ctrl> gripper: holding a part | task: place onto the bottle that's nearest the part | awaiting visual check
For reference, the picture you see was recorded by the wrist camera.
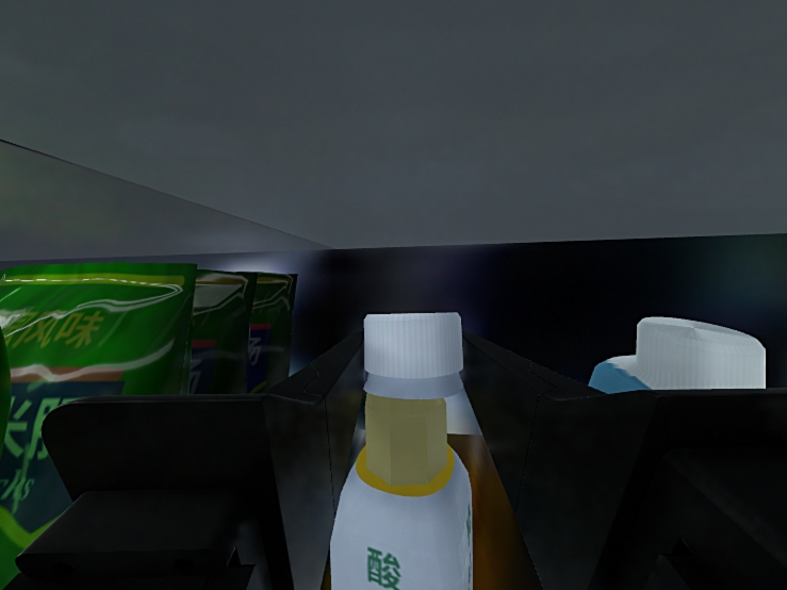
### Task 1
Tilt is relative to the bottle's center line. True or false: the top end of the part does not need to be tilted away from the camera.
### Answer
True
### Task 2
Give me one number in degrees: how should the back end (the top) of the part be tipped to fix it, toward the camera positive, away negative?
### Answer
+8°
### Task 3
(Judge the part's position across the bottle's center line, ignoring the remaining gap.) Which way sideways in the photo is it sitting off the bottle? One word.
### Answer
right
